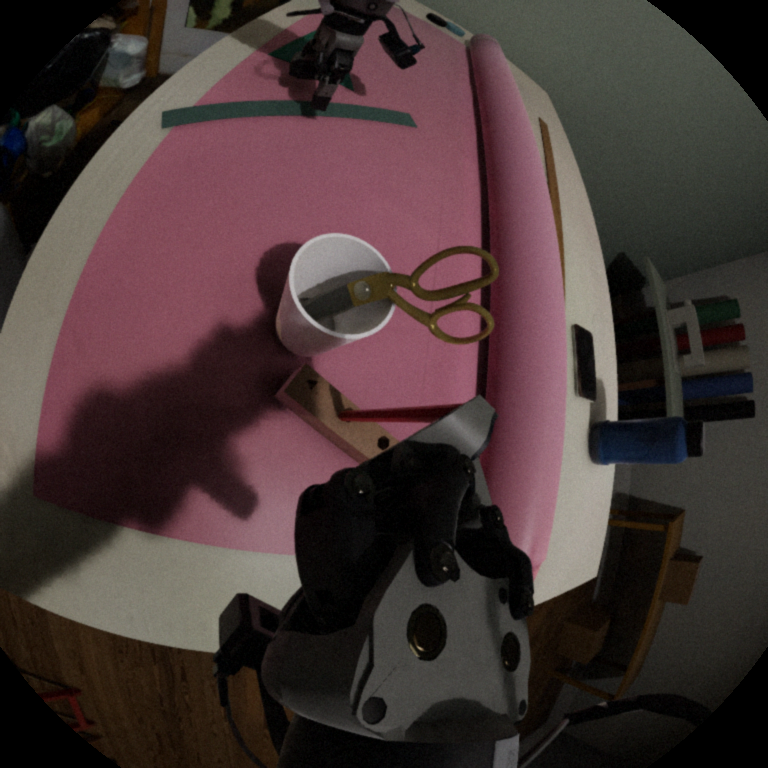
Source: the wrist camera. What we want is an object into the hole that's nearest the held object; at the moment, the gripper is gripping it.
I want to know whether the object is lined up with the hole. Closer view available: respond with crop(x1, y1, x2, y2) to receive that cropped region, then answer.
crop(300, 370, 400, 470)
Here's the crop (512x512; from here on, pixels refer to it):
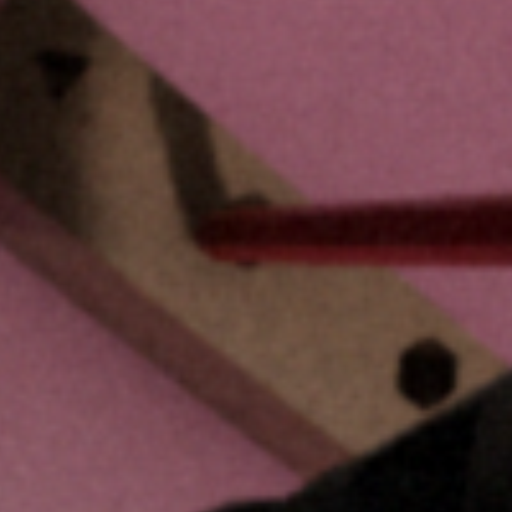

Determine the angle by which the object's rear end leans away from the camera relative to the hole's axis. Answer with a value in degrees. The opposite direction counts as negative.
0

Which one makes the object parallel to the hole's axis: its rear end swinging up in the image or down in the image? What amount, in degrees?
Up, 1°

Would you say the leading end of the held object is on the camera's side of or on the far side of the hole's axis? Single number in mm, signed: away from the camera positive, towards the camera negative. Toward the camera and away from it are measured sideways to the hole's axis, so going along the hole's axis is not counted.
-6.8

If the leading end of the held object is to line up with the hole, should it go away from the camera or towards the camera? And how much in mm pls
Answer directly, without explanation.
Away, 6.8 mm
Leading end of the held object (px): (219, 235)
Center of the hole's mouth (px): (250, 230)
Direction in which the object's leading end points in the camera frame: [-0.48, 0.10, 0.87]
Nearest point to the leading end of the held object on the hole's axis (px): (257, 229)
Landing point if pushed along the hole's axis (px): (212, 236)
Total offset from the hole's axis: 6.8 mm
